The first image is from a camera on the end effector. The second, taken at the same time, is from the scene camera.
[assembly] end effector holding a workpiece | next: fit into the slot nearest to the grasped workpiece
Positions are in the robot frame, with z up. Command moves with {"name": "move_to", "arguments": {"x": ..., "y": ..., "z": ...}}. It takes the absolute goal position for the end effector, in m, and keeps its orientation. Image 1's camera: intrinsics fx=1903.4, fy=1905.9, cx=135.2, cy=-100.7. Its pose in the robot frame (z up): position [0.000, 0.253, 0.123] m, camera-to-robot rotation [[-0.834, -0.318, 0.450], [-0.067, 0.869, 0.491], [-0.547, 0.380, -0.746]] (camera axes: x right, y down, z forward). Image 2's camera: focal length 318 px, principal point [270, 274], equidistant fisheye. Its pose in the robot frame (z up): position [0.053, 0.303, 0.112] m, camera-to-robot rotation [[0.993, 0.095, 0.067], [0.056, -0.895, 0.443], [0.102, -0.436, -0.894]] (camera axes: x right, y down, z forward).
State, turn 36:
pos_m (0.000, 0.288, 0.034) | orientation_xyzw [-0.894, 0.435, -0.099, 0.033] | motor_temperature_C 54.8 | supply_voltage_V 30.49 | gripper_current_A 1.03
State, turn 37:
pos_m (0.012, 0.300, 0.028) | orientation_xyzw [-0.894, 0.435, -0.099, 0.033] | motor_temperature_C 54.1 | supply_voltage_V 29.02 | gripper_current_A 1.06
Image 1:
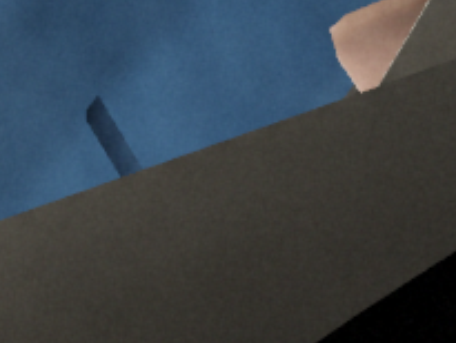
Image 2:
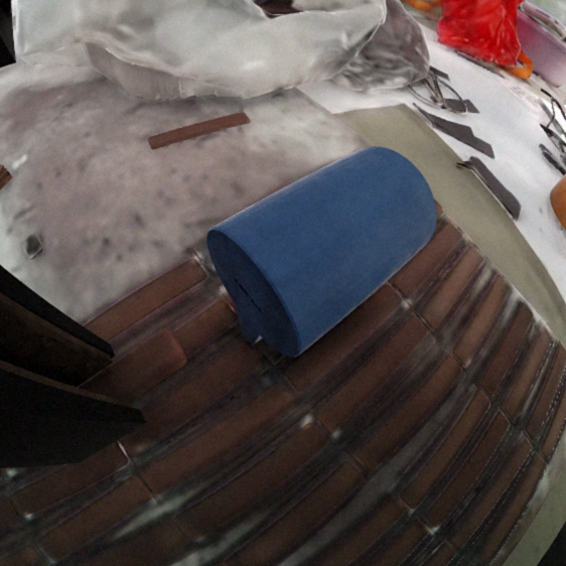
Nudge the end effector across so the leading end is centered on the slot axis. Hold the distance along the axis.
{"name": "move_to", "arguments": {"x": 0.012, "y": 0.300, "z": 0.026}}
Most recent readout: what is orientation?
[-0.894, 0.435, -0.099, 0.033]
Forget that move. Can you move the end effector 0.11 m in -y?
{"name": "move_to", "arguments": {"x": 0.012, "y": 0.190, "z": 0.028}}
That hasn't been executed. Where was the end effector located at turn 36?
(0.000, 0.288, 0.034)
